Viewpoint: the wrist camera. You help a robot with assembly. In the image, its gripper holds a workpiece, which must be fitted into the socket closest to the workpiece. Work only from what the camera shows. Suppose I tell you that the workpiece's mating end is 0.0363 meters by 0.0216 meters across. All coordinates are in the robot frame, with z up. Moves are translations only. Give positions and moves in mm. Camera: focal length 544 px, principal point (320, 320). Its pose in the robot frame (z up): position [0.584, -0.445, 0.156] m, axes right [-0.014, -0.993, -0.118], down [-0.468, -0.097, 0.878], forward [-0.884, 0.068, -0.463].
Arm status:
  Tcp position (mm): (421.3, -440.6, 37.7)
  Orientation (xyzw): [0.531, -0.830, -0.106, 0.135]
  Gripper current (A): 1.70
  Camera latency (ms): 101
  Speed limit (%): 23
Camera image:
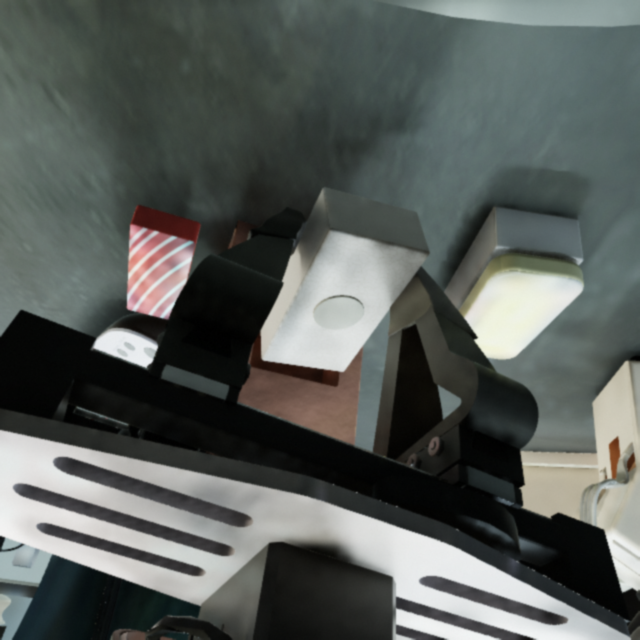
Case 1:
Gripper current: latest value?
1.70 A
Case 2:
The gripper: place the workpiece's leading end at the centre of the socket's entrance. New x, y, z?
(412.3, -438.5, 35.8)
